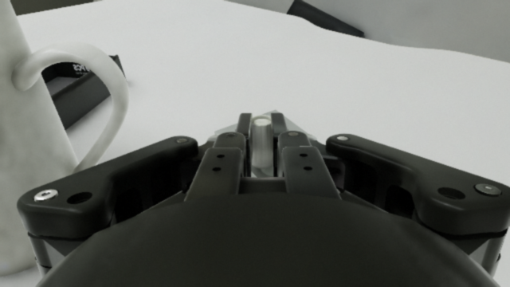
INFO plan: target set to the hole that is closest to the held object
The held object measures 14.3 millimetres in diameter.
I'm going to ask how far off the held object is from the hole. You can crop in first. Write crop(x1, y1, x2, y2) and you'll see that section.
crop(200, 110, 300, 210)
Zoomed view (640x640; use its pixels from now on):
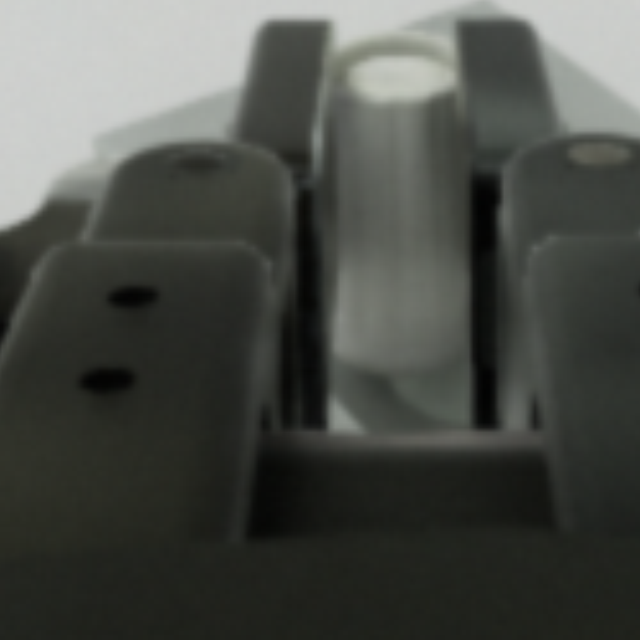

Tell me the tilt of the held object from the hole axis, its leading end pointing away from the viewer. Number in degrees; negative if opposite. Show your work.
Leading end at [405, 333]
20 mm back along its center line: [398, 144]
If it were straight, that would be at [400, 157]
The difference has a component of 13.2 px away from the viewer
At about 6.65 px/mm, that's 13.2 / 6.65 = 2.0 mm
Its rear end leans asin(2.0 / 20) = 6° that way, so its leading end points toward the viewer
=> -6

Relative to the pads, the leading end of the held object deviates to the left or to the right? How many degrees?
right, 1°

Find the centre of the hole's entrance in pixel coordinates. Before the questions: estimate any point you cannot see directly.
[484, 356]

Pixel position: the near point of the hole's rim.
[487, 426]

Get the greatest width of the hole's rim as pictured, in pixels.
203 px

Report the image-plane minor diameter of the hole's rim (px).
133 px

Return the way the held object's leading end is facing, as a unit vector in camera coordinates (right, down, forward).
[0.04, 0.85, 0.52]

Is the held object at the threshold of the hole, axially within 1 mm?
yes

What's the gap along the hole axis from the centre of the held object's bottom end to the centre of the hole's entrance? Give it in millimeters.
0.7 mm

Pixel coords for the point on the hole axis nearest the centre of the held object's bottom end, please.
[484, 350]

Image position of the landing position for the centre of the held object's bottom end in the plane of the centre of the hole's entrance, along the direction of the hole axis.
[405, 340]
